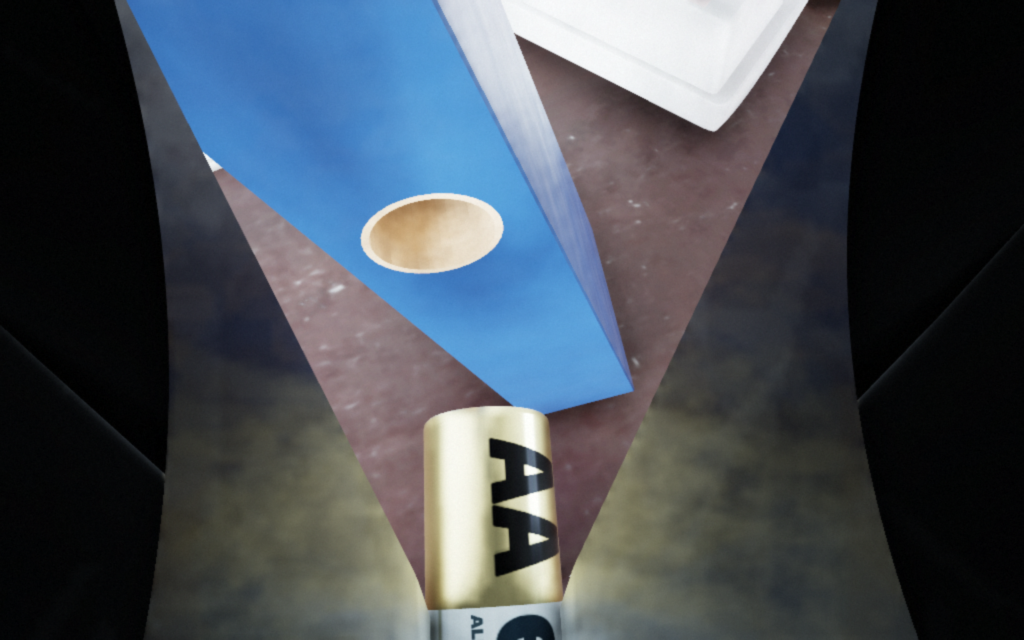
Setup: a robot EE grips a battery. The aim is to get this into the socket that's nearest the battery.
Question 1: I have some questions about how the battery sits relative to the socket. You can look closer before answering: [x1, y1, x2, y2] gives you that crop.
[90, 10, 680, 600]
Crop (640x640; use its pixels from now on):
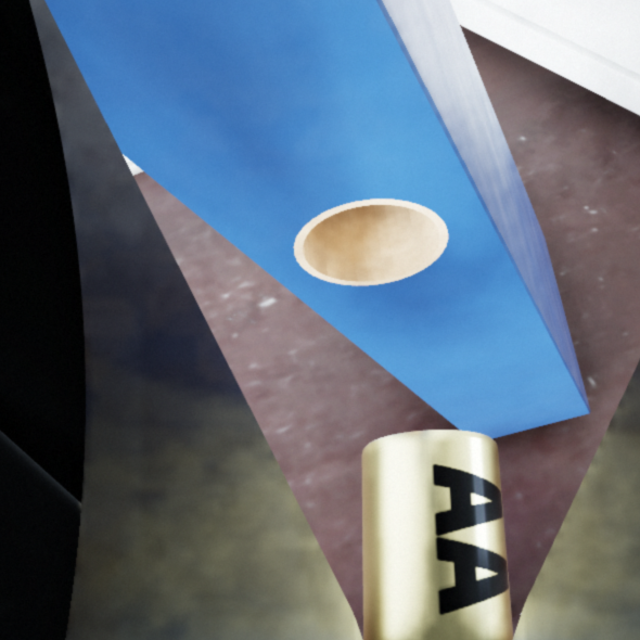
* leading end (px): (429, 445)
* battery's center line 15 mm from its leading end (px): (437, 601)
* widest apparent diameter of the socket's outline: 137 px
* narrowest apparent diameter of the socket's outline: 75 px
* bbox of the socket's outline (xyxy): [302, 204, 439, 281]
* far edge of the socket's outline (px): (378, 280)
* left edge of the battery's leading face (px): (362, 448)
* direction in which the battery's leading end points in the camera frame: [-0.06, -0.93, 0.37]
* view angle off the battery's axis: 77 degrees
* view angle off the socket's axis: 57 degrees
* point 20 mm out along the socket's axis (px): (395, 410)
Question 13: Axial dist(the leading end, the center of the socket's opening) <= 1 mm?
no
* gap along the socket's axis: 23.7 mm
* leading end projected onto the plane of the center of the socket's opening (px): (398, 250)
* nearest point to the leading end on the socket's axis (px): (400, 445)
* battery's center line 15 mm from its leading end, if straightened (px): (454, 598)
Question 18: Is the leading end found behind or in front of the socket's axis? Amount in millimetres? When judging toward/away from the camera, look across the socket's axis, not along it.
behind, 1.6 mm
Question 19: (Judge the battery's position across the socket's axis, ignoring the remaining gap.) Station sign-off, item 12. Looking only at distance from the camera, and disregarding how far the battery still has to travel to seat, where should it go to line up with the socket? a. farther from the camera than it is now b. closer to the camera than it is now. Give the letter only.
b
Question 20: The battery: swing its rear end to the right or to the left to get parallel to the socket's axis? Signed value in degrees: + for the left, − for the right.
-6
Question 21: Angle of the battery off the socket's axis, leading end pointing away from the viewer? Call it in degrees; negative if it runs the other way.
-3
